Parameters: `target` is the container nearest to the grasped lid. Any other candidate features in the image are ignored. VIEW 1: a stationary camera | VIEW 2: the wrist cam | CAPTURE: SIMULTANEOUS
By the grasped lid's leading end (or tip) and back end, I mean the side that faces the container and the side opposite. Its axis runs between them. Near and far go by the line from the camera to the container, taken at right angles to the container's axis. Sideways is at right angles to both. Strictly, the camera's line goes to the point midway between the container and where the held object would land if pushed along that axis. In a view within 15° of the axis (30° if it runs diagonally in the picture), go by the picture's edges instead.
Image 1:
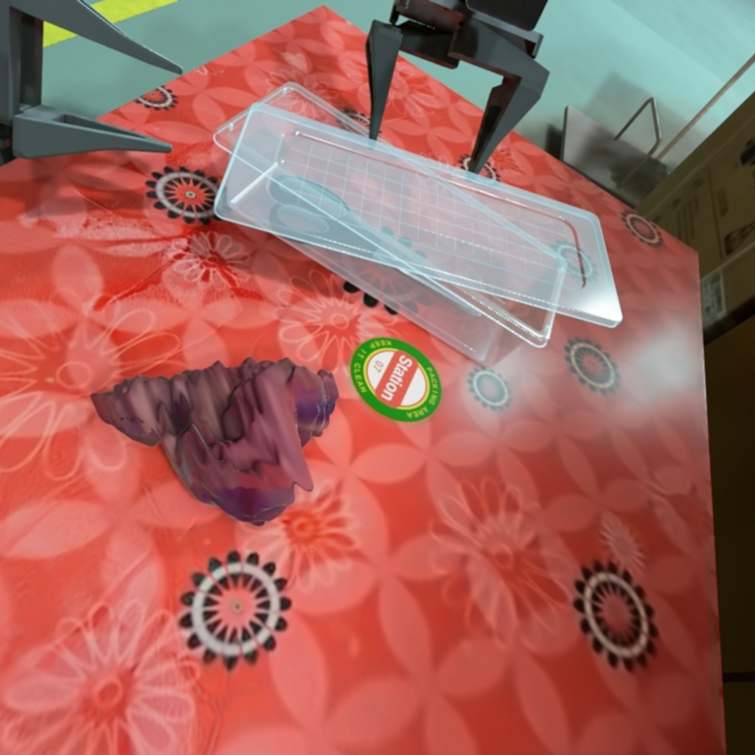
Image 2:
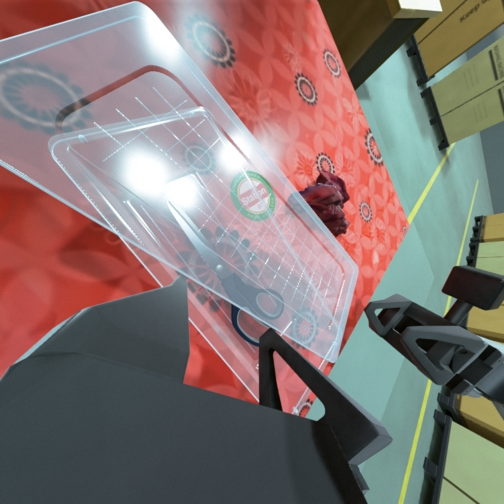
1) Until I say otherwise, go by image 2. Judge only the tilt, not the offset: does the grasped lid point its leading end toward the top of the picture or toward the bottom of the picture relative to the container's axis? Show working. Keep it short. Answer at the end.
Leading end at (261, 234)
10 mm back along its center line: (269, 232)
If it were straight, that would be at (268, 231)
The difference has a component of 0.4 px toward the bottom of the picture
At about 1.28 px/mm, that's 0.4 / 1.28 = 0.3 mm
Its back end leans asin(0.3 / 10) = 2° that way, so its leading end points toward the top of the picture
Answer: up

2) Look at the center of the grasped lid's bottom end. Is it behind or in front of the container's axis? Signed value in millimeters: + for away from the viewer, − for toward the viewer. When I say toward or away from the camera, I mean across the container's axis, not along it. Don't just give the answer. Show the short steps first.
Image 2: leading end at (261, 234), container at (247, 272)
Image 1: leading end at (434, 218), container at (411, 203)
Let g be the gap along the axis, d the offset away from image 2's camera, and s the offset downward in image 2
s ≈ -29.9 mm
In image 2 it looks 10.0 mm out along the axis: 0.43 g + 0.87 d + 0.22 s = 10.0
In image 1 it looks -0.9 mm out along the axis: 0.84 g - 0.47 d + 0.27 s = -0.9
Solving: g = 15.0 mm, d = 11.6 mm
Answer: 11.6

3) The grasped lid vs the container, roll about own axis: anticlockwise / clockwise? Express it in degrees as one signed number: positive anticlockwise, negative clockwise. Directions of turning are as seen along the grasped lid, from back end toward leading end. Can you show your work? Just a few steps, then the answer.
Across its leading end, its midline runs from (53, 43) to (343, 309)
Matched to the container, that would run from (144, 33) to (328, 349)
So it's rolled about 20° anticlockwise
Answer: 20

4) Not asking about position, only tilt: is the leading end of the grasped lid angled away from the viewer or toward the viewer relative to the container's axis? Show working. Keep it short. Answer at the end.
Leading end at (261, 234)
10 mm back along its center line: (269, 232)
If it were straight, that would be at (268, 231)
The difference has a component of 0.9 px away from the viewer
At about 1.06 px/mm, that's 0.9 / 1.06 = 0.8 mm
Its back end leans asin(0.8 / 10) = 5° that way, so its leading end points toward the viewer
Answer: toward
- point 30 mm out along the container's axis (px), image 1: (428, 170)
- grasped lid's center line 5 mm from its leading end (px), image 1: (437, 213)
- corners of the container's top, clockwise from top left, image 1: (210, 130), (290, 78), (569, 260), (548, 345)
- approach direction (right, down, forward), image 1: [-0.37, 0.51, 0.78]
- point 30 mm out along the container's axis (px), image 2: (266, 273)
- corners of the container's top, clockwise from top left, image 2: (36, 137), (207, 103), (344, 334), (287, 435)
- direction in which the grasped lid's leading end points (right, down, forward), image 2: [-0.53, 0.08, 0.84]
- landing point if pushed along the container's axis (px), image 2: (253, 237)
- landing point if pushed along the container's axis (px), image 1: (425, 233)

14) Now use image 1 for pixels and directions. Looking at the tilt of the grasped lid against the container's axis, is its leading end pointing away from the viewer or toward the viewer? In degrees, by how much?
away, 3°

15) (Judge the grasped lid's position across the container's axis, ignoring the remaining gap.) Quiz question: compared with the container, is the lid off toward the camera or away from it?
Toward it
